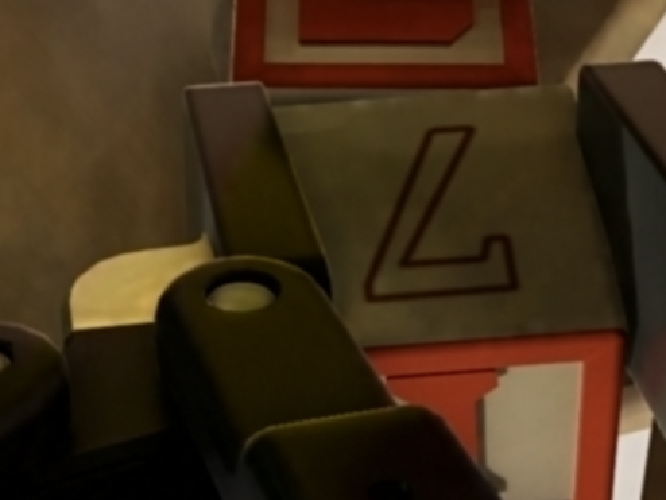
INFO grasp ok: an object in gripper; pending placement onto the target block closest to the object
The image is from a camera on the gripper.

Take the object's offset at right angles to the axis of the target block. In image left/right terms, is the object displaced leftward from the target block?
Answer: No
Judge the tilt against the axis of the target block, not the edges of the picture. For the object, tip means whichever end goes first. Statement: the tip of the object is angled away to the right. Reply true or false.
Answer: false
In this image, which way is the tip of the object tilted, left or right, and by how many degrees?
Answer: Left, 4 degrees
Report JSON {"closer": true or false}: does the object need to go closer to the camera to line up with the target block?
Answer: {"closer": false}
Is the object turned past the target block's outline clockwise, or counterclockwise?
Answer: counterclockwise
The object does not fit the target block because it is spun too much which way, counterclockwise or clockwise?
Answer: counterclockwise
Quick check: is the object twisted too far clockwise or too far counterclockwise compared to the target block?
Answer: counterclockwise
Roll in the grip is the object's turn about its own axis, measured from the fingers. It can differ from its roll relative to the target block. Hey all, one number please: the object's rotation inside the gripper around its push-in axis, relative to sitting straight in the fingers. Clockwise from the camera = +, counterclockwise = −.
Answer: -6°
